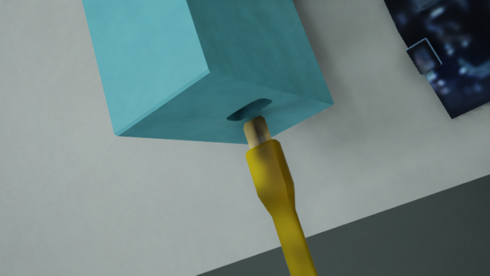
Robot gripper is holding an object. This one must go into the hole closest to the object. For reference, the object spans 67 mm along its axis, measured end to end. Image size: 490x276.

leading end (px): (252, 120)
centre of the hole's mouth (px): (249, 110)
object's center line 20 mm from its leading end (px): (278, 196)
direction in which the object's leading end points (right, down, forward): [-0.29, -0.91, 0.28]
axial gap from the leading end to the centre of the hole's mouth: 0.0012 m
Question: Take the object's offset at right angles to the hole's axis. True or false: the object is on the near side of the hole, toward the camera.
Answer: False
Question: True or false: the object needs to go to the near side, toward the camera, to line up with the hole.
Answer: True
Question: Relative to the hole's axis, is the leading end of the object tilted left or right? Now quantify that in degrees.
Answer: right, 1 deg
